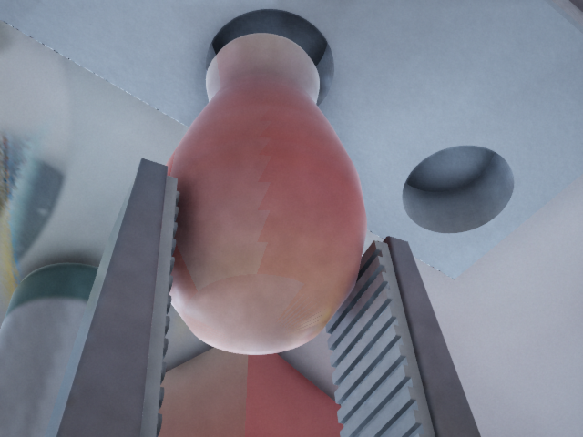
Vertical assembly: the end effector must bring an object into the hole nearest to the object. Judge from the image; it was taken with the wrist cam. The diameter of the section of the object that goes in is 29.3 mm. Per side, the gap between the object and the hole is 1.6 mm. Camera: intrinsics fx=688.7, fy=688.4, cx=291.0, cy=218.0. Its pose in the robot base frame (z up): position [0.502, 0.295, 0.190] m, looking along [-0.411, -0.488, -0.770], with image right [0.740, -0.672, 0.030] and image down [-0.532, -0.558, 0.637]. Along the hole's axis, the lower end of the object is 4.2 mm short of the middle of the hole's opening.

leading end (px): (263, 78)
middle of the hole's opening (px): (270, 70)
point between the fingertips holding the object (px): (259, 252)
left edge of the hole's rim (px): (205, 70)
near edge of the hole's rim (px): (270, 8)
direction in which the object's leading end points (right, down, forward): [-0.02, -0.74, 0.67]
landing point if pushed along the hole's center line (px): (263, 70)
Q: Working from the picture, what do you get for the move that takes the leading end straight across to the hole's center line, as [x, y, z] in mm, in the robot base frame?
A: [1.3, -1.3, 0.0]
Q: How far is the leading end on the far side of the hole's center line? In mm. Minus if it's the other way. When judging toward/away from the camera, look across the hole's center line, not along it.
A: -0.1
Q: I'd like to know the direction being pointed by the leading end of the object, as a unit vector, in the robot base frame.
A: [0.11, 0.10, -0.99]
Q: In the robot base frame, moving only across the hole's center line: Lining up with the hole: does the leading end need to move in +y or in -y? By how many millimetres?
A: -y, 1.3 mm
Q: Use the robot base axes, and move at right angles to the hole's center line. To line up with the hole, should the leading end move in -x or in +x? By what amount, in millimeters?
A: +x, 1.3 mm
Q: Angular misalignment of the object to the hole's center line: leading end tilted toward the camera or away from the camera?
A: toward
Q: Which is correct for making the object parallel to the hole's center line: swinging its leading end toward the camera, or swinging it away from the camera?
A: away
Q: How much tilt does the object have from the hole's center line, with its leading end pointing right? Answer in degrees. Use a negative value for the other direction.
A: 0.6
